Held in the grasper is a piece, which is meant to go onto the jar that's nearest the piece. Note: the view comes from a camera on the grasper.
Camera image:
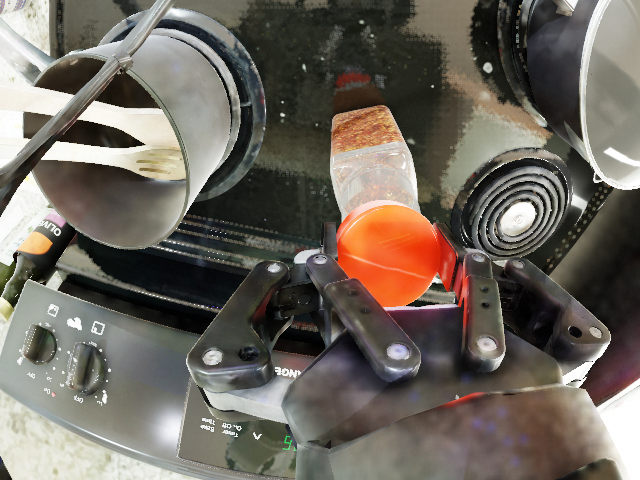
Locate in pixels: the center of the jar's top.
[381, 219]
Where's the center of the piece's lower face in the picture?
[382, 248]
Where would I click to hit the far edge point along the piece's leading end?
[392, 292]
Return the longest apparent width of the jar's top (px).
80
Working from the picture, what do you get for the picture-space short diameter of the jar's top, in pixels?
63
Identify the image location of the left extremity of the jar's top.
[342, 226]
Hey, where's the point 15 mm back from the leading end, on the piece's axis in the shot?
[387, 256]
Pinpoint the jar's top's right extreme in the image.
[421, 213]
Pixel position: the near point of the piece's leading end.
[371, 201]
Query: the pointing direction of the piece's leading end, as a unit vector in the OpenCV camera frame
[0.03, -0.25, 0.97]
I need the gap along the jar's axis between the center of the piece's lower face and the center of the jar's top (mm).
26.0
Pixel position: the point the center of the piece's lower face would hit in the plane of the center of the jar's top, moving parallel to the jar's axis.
[378, 220]
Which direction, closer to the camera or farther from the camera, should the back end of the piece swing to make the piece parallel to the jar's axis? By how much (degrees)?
26° farther
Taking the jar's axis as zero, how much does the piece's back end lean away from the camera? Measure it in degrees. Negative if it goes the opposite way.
-26
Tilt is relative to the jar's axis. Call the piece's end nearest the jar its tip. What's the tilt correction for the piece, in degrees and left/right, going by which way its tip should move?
7° right
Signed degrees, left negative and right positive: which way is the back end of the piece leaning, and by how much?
+7°
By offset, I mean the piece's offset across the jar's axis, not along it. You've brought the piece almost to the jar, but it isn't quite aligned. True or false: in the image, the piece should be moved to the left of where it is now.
False
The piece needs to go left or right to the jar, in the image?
Right
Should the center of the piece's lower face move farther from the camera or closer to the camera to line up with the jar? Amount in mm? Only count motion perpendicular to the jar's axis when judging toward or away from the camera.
0.2 mm closer
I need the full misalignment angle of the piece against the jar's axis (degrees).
27
